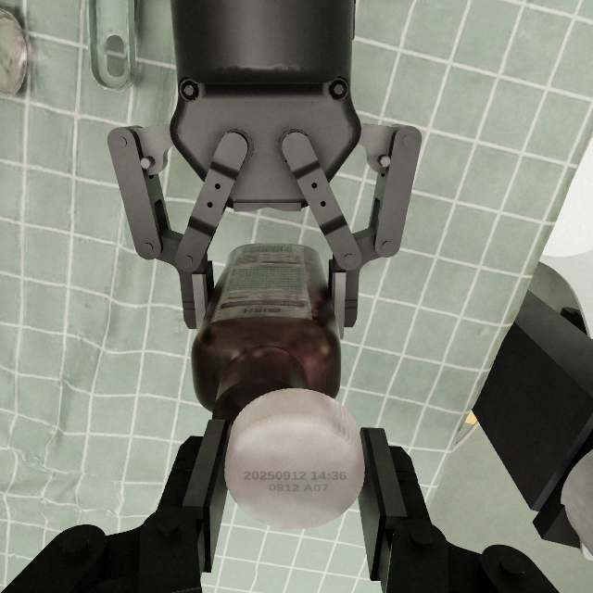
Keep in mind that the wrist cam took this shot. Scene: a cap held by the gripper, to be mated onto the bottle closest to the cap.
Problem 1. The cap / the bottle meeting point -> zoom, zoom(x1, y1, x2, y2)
zoom(160, 290, 450, 580)
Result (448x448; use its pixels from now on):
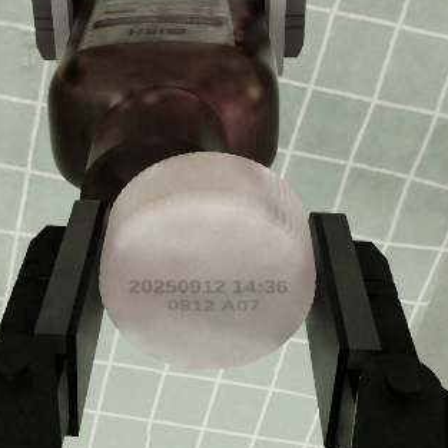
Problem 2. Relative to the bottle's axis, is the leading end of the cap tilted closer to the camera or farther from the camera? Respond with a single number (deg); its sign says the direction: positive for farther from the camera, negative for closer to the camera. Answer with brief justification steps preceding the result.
If it were straight, the cap would be seen about 38° from end-on
It's seen about 38° from end-on
Its back end leans 38 - 38 = 0°
Final answer: 0
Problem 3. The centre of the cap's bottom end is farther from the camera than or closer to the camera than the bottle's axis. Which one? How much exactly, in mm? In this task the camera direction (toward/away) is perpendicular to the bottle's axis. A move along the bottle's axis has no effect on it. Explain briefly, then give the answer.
Leading end at (208, 237), bottle at (156, 202)
Gap along the axis ≈ 14.7 mm
Pushed straight on, it lands at (207, 194)
Its miss has a component of 9.6 px closer to the camera
Scale that way ≈ 3.74 px/mm
Offset = 9.6 / 3.74 = 2.6 mm
Final answer: Closer, 2.6 mm
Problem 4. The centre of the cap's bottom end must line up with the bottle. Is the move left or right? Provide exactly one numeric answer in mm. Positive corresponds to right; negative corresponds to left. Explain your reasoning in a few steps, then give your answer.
Leading end at (208, 237), bottle at (156, 202)
Gap along the axis ≈ 14.7 mm
Pushed straight on, it lands at (207, 194)
Its miss has a component of 50.2 px right
Scale that way ≈ 4.47 px/mm
Offset = 50.2 / 4.47 = 11.2 mm
Final answer: -11.2
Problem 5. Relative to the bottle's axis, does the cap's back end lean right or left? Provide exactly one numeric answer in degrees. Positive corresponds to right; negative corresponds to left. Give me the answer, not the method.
-1
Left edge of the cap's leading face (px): (106, 233)
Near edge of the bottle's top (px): (158, 135)
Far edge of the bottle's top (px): (155, 265)
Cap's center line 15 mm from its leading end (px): (207, 289)
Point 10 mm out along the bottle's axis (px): (154, 231)
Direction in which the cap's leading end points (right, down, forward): [0.01, -0.37, 0.93]
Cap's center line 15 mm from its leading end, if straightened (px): (208, 289)
